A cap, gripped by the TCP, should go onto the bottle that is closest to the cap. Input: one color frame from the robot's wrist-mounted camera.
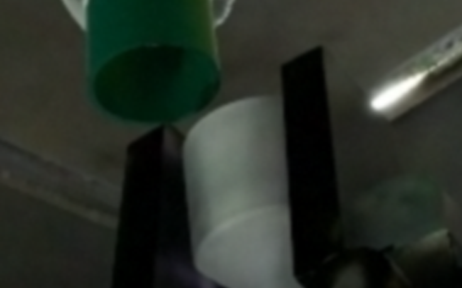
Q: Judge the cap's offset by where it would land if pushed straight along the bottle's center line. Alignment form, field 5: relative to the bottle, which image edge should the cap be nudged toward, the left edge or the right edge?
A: Left edge

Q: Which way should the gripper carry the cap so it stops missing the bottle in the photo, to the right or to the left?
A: It should carry it to the left.

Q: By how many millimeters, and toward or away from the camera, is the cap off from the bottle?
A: 3 mm away from the camera.

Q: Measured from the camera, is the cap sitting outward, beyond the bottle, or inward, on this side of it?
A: Outward
